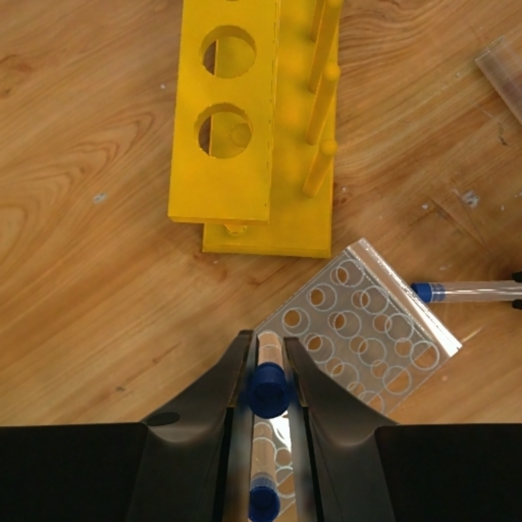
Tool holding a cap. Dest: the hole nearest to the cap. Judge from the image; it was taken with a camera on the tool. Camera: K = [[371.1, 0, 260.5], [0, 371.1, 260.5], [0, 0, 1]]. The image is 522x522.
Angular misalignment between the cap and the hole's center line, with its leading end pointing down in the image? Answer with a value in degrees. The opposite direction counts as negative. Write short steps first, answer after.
Leading end at [269, 374]
10 mm back along its center line: [268, 389]
If it were straight, that would be at [269, 381]
The difference has a component of 8.6 px down in the image
At about 3.15 px/mm, that's 8.6 / 3.15 = 2.7 mm
Its rear end leans asin(2.7 / 10) = 16° that way, so its leading end points up in the image
=> -16
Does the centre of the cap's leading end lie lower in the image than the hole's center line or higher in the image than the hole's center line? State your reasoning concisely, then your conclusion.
Leading end at [269, 374], hole at [270, 360]
Gap along the axis ≈ 14.6 mm
Pushed straight in, it lands at [268, 365]
Its miss has a component of 5.9 px down in the image
Scale that way ≈ 2.61 px/mm
Offset = 5.9 / 2.61 = 2.3 mm
=> lower
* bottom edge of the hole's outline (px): [270, 375]
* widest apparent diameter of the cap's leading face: 31 px
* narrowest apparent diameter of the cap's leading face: 28 px
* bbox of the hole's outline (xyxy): [256, 345, 284, 374]
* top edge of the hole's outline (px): [270, 345]
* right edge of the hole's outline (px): [285, 360]
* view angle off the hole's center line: 10°
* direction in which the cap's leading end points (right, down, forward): [0.03, -0.19, 0.98]
